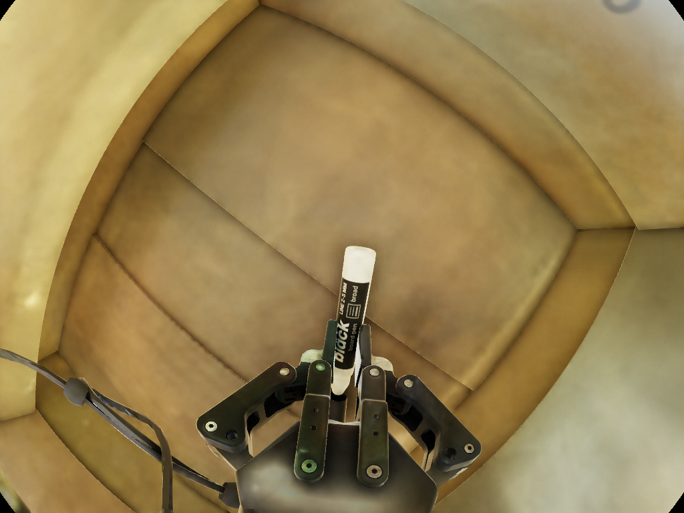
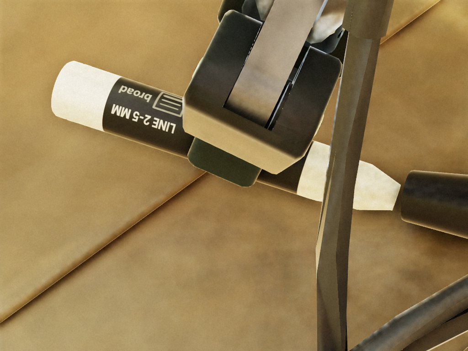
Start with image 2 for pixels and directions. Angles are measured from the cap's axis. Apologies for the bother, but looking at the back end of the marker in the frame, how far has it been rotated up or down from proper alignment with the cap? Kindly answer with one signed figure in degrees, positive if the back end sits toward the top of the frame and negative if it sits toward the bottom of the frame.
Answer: +8°
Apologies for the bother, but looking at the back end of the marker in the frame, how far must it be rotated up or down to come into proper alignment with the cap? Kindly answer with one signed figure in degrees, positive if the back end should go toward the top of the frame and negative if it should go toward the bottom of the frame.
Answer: -8°
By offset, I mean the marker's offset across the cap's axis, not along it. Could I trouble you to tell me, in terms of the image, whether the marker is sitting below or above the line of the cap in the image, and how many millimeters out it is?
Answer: Below, 1 mm
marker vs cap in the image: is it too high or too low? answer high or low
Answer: low
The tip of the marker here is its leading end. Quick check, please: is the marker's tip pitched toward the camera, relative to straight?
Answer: No
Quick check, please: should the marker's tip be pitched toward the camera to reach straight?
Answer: Yes
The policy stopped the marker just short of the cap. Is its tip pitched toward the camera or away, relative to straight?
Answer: Its tip is pitched away from the camera.
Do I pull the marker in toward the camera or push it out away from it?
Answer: Pull it in toward the camera, 2 mm.
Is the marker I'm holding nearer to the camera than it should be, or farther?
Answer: It's farther than it should be.
